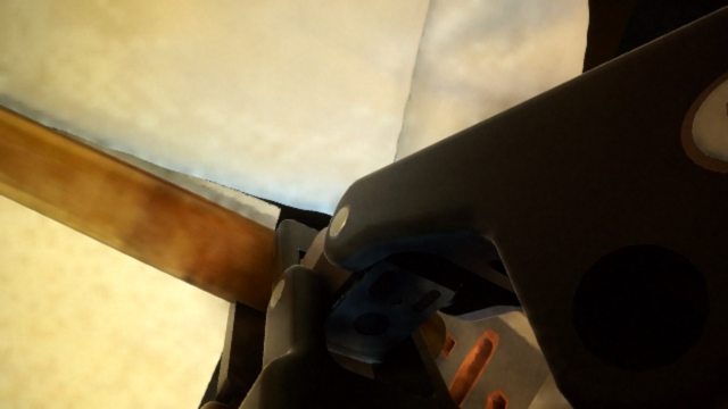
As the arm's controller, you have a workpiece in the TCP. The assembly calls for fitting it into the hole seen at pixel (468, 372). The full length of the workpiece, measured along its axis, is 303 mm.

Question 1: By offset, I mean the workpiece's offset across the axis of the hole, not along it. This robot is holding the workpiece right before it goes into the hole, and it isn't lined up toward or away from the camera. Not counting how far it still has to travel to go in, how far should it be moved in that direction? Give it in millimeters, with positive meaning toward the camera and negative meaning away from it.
+6.9 mm
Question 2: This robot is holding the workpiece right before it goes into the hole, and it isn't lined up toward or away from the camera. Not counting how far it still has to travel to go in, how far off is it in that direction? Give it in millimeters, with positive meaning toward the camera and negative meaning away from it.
-6.9 mm
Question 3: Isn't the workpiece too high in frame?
Yes
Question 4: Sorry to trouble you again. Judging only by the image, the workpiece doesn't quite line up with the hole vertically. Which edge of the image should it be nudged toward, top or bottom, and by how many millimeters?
Bottom, 2.1 mm
